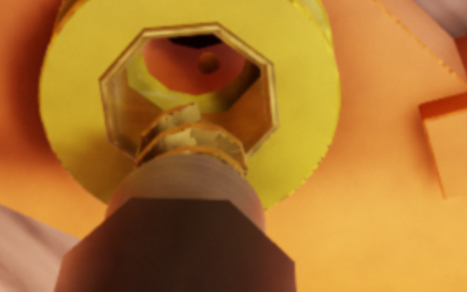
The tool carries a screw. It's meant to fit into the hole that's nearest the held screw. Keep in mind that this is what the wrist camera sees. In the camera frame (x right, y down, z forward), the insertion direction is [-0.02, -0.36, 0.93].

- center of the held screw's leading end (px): (192, 148)
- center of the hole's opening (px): (189, 104)
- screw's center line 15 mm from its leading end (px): (185, 221)
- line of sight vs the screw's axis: 28°
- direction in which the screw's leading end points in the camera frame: [-0.01, -0.28, 0.96]
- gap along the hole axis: 2.0 mm
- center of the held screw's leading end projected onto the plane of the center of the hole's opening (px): (193, 139)
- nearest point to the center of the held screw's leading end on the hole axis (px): (189, 114)
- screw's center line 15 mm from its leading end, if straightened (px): (188, 231)

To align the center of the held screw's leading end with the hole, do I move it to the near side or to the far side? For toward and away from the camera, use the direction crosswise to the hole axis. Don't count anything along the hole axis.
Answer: near side

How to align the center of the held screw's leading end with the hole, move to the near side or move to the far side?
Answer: near side

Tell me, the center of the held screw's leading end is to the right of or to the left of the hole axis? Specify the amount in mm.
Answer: 0.6 mm right

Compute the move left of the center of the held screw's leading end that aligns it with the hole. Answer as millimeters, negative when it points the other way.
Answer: 0.6

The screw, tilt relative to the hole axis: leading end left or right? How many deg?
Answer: 1° right

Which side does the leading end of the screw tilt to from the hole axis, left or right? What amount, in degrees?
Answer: 1° right

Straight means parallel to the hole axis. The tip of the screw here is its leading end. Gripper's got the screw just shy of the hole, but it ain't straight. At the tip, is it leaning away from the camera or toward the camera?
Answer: Away

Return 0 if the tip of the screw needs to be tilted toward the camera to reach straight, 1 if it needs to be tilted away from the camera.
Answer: 0
